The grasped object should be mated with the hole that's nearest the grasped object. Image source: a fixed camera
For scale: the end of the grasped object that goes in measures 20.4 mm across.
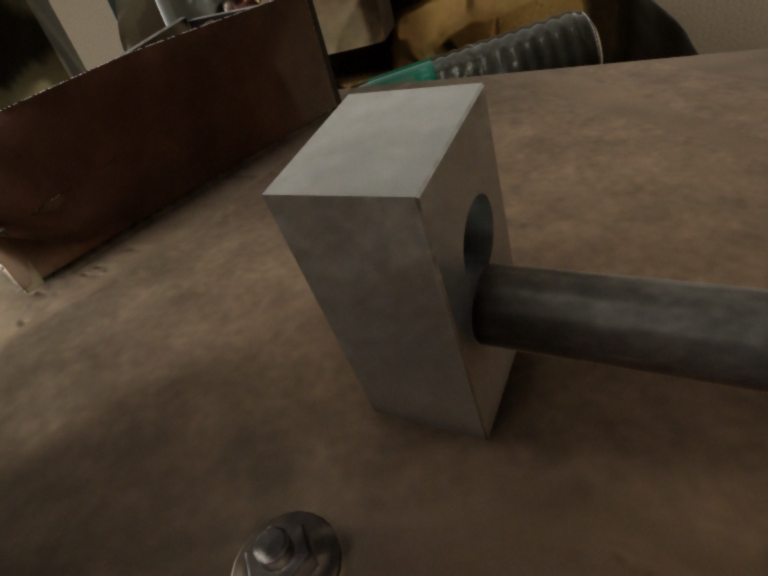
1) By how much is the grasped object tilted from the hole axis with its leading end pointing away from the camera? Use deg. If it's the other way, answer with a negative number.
1

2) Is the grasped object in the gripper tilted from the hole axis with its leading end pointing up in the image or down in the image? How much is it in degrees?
up, 1 deg

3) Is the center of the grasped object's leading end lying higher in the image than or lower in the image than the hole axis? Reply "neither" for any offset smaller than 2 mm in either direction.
lower

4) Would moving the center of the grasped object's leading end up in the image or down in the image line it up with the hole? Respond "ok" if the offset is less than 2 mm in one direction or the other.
up

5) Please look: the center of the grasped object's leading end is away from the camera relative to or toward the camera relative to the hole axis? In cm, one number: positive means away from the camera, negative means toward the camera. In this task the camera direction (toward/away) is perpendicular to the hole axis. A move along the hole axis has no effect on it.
0.65

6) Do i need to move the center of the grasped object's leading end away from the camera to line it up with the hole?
no

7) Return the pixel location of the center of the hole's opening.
(479, 239)

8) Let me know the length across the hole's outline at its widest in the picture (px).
91 px

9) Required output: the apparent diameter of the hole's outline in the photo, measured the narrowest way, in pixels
29 px

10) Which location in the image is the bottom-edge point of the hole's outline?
(475, 284)

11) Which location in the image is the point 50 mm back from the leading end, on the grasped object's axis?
(726, 335)

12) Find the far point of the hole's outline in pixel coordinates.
(493, 242)

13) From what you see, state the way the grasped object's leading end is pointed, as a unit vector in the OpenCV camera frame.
[-0.87, -0.12, 0.48]

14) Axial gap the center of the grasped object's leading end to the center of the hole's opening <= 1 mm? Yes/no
yes

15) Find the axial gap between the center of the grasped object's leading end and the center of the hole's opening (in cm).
0.08 cm

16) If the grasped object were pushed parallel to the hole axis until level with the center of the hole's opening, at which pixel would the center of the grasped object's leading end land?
(482, 303)

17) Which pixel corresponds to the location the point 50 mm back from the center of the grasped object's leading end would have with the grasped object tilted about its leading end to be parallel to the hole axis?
(726, 330)

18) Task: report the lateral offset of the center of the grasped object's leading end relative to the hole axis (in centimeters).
1.65 cm
